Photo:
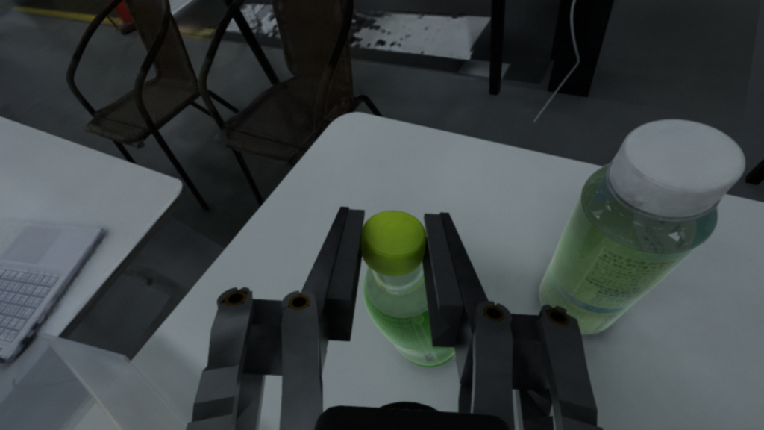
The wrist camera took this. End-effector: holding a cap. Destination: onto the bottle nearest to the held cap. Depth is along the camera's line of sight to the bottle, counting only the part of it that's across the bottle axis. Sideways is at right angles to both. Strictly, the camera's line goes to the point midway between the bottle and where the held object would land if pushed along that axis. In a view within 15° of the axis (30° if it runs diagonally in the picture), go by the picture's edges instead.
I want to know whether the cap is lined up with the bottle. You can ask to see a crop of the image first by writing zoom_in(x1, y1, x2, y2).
zoom_in(330, 210, 450, 330)
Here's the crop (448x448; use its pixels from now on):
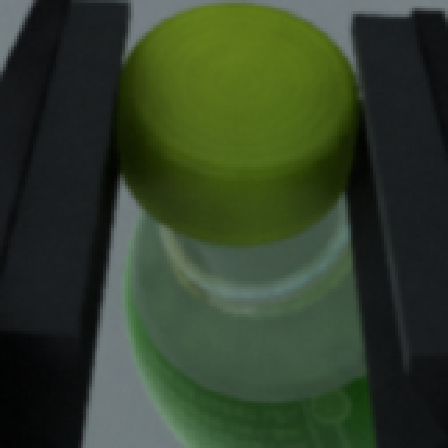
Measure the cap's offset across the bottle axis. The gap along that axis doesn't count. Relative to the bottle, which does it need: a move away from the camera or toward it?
away
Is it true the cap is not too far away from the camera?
Yes
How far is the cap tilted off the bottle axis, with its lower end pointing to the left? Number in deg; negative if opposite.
18
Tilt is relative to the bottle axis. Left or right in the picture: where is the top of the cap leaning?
Right
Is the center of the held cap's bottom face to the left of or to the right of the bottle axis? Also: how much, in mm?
right, 0.3 mm
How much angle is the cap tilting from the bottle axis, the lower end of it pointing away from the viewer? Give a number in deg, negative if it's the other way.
-6
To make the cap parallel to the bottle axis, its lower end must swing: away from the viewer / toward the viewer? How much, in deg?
away, 6 deg
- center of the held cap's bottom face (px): (234, 148)
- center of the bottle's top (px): (240, 167)
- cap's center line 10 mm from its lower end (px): (238, 97)
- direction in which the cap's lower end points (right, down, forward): [-0.03, 0.71, 0.70]
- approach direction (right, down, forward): [0.23, 0.54, 0.81]
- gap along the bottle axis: 14.3 mm
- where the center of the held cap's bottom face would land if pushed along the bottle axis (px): (255, 195)
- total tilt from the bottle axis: 19 deg
